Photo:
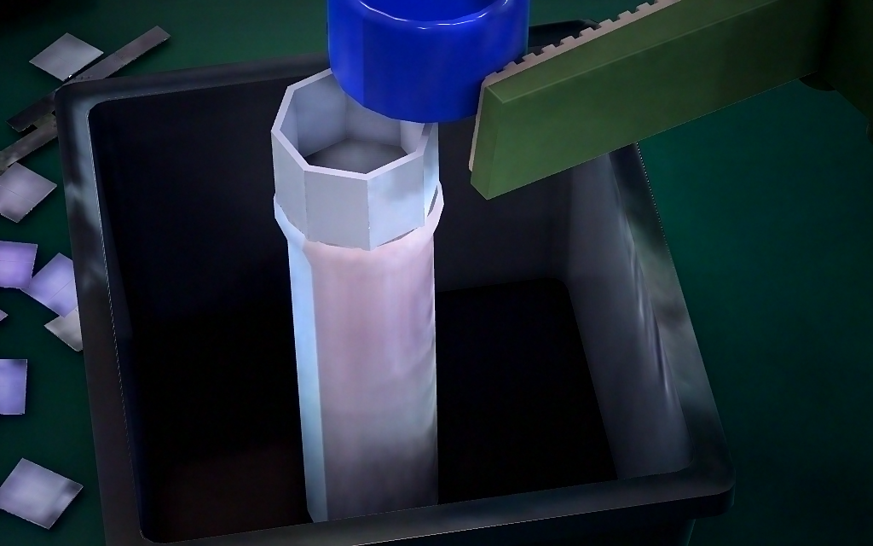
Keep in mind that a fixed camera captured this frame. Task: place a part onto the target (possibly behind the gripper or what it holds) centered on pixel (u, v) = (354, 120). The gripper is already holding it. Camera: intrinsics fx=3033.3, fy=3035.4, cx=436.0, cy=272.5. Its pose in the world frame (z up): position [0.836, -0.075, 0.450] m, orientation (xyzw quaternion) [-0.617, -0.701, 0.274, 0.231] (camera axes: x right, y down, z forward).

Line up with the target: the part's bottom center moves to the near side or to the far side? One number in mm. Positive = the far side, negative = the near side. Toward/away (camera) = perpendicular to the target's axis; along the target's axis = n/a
-8.0

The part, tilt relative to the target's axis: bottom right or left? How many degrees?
Left, 1°

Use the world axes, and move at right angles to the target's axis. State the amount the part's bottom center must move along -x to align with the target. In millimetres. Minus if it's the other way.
-10.1

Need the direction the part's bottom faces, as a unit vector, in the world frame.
[0.00, -0.02, -1.00]

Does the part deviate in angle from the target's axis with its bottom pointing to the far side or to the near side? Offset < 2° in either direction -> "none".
none

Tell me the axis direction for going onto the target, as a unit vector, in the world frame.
[0.00, 0.00, -1.00]

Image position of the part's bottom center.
(427, 52)

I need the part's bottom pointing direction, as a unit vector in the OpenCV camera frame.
[-0.01, 0.67, 0.74]

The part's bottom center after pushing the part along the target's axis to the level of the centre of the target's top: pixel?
(428, 85)

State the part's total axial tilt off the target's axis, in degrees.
1°
